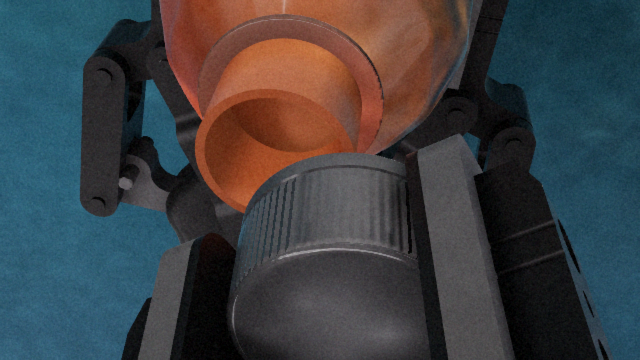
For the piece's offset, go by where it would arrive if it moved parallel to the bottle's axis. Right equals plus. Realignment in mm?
-12.9 mm

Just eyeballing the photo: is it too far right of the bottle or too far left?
It's too far right.

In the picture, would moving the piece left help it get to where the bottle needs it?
Yes

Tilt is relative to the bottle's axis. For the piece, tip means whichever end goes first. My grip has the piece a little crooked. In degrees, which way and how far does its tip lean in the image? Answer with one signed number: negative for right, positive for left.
4°

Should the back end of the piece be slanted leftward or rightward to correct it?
It should be slanted leftward.
